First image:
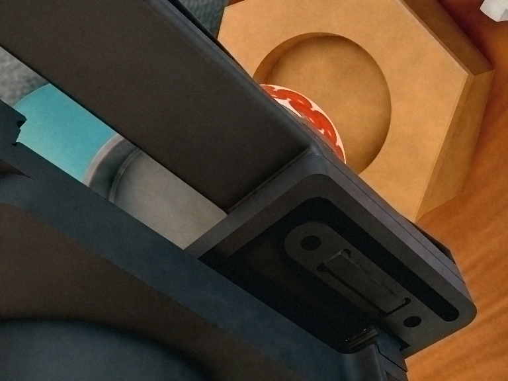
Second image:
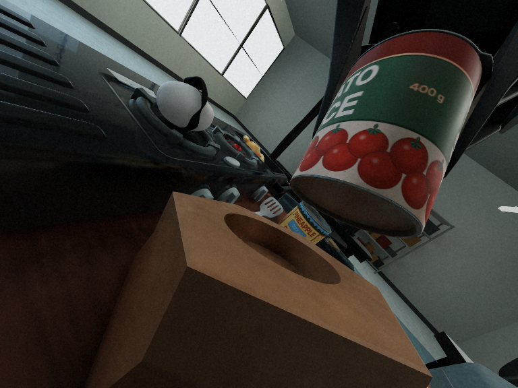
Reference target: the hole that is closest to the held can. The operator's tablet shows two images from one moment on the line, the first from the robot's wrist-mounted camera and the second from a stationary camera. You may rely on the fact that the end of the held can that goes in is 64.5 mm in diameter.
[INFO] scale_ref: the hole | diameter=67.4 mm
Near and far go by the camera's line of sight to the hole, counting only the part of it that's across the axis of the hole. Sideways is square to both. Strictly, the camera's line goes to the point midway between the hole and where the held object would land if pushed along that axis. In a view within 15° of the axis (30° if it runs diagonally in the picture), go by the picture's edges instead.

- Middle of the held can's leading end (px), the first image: [265, 165]
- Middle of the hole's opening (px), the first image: [314, 111]
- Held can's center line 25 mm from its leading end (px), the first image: [247, 181]
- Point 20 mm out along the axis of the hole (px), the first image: [297, 112]
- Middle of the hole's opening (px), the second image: [279, 241]
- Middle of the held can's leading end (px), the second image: [343, 208]
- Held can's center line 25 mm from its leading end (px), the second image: [361, 169]
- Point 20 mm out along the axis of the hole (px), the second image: [296, 209]
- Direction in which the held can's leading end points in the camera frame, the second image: [-0.49, 0.86, -0.15]
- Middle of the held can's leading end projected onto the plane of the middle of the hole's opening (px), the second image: [316, 259]
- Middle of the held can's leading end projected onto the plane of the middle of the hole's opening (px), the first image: [295, 157]

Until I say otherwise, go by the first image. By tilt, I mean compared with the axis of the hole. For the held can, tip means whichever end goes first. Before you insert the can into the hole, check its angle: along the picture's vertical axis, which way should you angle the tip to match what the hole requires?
Down

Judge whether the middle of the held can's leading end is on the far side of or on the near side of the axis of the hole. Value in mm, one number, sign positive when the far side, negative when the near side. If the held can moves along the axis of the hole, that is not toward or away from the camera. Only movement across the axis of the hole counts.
+12.4

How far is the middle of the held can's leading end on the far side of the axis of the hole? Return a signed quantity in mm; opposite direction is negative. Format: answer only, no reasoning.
+12.4

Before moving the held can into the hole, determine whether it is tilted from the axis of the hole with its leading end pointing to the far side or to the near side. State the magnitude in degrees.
Far side, 8°

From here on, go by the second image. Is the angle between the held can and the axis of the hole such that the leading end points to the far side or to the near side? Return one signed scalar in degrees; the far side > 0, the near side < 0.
-11

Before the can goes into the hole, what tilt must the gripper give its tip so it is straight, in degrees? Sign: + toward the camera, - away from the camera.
-11°
